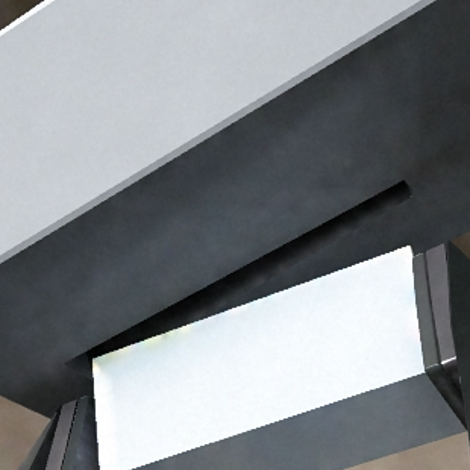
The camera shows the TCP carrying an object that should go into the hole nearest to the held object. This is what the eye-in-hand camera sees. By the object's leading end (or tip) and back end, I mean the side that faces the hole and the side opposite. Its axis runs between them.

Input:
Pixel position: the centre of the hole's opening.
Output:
(234, 281)

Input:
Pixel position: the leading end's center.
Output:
(244, 305)

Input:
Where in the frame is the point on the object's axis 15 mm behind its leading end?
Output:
(254, 404)

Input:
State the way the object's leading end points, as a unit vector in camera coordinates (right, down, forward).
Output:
[-0.12, -0.85, 0.51]

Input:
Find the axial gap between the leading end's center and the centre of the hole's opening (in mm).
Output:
5.1 mm

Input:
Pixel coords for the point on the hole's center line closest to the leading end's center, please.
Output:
(245, 311)

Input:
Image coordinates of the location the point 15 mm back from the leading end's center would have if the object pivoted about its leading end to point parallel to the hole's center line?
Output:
(277, 400)

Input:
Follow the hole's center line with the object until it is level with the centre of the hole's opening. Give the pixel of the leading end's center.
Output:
(234, 274)

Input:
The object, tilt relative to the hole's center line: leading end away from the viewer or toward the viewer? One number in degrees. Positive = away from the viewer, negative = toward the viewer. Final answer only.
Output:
2

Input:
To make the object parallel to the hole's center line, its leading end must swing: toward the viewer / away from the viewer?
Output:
toward

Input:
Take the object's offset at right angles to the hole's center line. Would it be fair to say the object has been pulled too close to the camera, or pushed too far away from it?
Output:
pulled

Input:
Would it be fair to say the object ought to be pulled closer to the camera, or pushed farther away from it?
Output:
pushed

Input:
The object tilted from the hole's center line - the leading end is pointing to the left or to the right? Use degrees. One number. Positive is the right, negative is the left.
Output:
11

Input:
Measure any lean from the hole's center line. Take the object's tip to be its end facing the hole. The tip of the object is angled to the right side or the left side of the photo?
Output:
It is angled to the right side.

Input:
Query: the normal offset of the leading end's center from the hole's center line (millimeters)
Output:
1.5 mm
